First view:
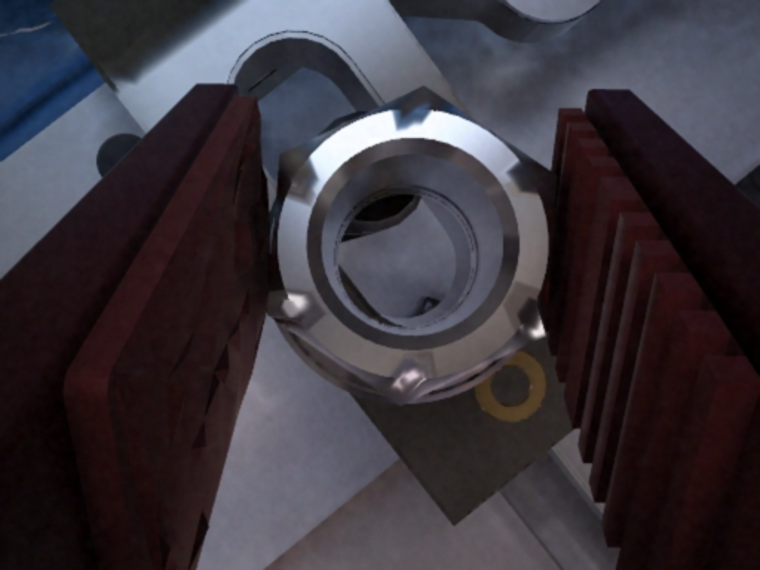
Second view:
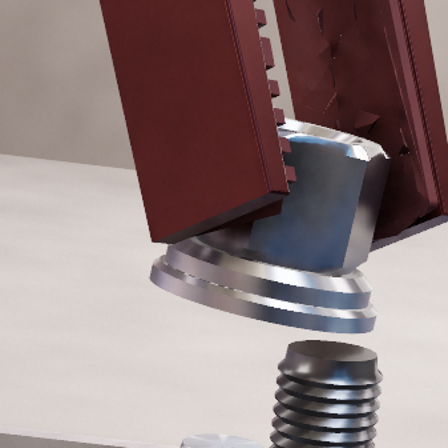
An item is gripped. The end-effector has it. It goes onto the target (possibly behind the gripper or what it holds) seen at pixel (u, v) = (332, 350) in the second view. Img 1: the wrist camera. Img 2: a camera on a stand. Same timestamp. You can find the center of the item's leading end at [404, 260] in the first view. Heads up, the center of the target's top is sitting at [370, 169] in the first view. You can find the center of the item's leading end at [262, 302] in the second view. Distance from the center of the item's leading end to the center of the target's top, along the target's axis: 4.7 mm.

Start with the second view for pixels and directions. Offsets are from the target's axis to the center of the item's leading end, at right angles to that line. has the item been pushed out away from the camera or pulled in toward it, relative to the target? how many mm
pushed out away from the camera, 5 mm

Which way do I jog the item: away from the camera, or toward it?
toward

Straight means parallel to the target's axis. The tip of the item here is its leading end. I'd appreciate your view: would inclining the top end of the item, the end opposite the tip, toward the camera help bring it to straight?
Yes

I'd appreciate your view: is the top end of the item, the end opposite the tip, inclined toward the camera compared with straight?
No

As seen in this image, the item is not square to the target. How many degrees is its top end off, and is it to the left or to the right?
6.9 degrees, to the right

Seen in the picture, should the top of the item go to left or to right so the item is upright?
left
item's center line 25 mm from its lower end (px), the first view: [412, 243]
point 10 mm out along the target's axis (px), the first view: [379, 158]
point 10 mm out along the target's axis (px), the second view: [340, 279]
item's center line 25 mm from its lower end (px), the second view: [302, 127]
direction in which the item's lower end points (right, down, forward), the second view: [-0.24, 0.97, 0.11]
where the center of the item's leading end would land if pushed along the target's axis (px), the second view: [258, 335]
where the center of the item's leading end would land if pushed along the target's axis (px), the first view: [398, 260]

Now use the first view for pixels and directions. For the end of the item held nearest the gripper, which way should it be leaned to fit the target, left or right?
right

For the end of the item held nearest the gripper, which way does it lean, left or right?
left

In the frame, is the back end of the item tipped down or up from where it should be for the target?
up

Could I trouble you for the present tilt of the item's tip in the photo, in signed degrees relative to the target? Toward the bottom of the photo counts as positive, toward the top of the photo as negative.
+3.4°

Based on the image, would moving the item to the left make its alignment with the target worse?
No
